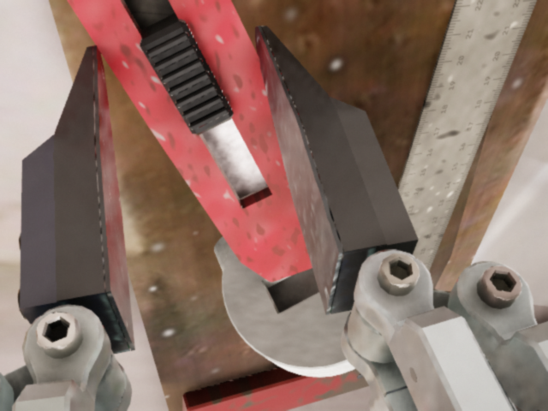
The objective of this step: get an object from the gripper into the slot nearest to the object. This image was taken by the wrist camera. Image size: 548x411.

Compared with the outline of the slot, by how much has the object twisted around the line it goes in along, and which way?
Clockwise, 5°.
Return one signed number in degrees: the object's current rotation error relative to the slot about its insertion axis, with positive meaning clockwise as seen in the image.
5
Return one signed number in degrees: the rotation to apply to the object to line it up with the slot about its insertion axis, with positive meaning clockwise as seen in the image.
-5
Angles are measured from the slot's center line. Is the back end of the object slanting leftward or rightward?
It slants leftward.
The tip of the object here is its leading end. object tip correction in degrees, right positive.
-14
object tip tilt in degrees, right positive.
14
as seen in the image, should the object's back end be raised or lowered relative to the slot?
it should be lowered.
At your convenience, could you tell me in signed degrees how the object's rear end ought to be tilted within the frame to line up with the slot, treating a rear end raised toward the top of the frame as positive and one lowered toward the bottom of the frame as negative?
-27°
